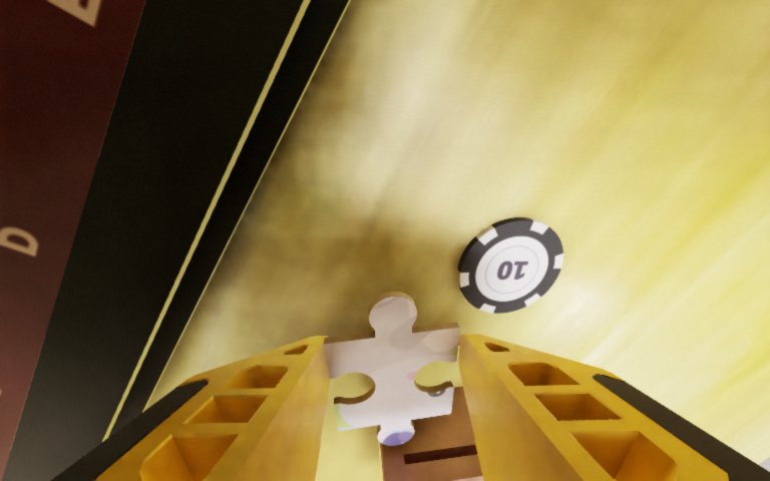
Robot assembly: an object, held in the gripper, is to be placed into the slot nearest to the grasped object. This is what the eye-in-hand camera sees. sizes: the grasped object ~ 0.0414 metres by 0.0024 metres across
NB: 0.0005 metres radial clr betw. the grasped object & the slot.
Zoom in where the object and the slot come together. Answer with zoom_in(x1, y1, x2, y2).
zoom_in(190, 61, 610, 481)
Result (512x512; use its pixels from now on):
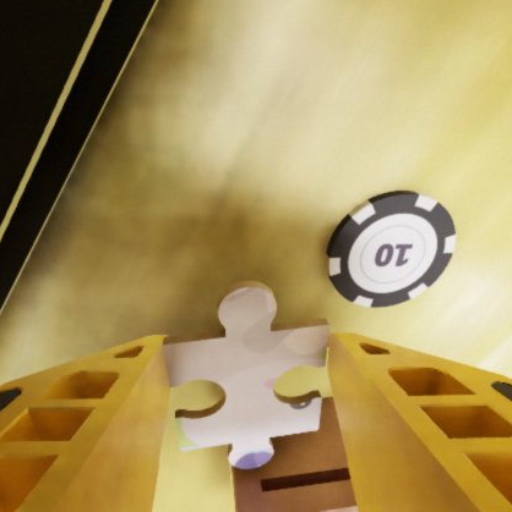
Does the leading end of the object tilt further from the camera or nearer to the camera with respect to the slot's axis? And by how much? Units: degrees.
1 deg further
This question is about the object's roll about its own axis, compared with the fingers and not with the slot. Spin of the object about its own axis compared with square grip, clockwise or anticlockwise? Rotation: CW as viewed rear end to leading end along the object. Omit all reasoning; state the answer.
anticlockwise
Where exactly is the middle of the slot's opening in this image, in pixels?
(327, 476)
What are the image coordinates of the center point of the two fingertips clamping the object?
(248, 349)
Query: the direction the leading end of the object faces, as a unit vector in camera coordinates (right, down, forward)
[0.03, 0.89, 0.45]
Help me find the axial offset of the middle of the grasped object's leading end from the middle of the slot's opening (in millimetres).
3
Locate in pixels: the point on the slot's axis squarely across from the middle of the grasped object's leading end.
(328, 470)
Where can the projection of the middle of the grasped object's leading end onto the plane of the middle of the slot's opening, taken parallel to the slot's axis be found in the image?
(251, 469)
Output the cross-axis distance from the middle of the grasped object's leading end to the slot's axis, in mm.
24
